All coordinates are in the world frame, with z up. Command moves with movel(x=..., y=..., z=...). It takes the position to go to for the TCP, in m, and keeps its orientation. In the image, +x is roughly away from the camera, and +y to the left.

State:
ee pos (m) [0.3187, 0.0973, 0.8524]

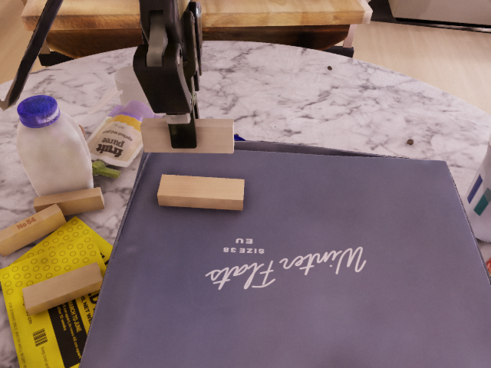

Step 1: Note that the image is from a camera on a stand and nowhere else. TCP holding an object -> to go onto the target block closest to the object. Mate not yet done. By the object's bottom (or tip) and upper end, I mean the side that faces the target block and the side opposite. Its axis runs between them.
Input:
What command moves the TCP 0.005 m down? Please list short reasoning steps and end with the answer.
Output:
Now at [0.3187, 0.0973, 0.8524]
Move by [0.0000, 0.0000, -0.0050]
x: 0.3187 + 0.0000 = 0.3187
y: 0.0973 + 0.0000 = 0.0973
z: 0.8524 - 0.0050 = 0.8474
=> movel(x=0.3187, y=0.0973, z=0.8474)
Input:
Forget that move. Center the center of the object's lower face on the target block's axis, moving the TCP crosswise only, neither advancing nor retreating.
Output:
movel(x=0.3039, y=0.0888, z=0.8524)
